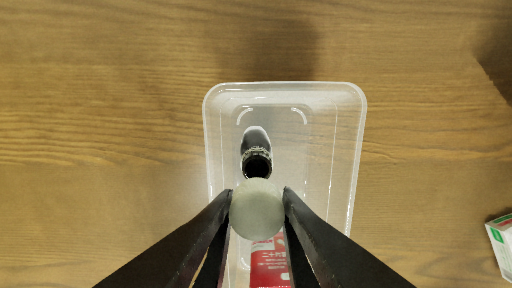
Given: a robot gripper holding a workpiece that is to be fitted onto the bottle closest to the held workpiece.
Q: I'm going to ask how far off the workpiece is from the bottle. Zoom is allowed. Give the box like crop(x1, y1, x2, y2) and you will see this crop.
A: crop(220, 120, 320, 220)
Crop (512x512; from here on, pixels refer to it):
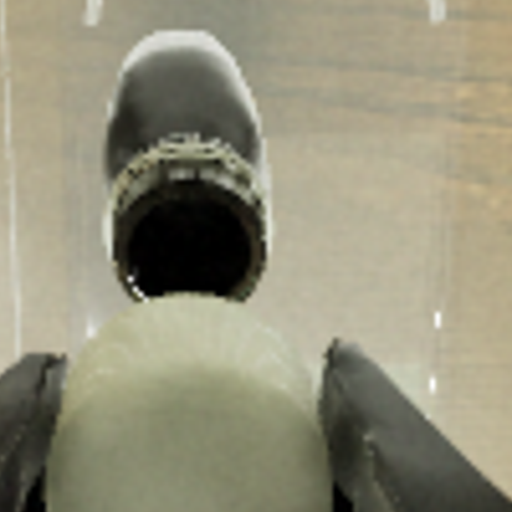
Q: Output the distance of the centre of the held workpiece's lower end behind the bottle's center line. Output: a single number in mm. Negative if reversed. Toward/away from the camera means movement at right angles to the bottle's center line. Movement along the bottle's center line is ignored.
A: 6.5
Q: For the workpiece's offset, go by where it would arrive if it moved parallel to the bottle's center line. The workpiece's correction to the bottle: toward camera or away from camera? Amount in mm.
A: Toward camera, 6.5 mm.
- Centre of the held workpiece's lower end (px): [189, 412]
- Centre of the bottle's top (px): [189, 253]
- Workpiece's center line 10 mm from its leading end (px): [188, 464]
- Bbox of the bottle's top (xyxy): [111, 179, 267, 325]
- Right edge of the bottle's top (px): [267, 252]
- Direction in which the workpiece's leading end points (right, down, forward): [0.01, -0.19, 0.98]
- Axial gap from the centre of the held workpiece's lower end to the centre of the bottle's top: 33.0 mm
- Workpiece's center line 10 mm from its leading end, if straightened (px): [190, 466]
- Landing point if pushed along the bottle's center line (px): [187, 292]
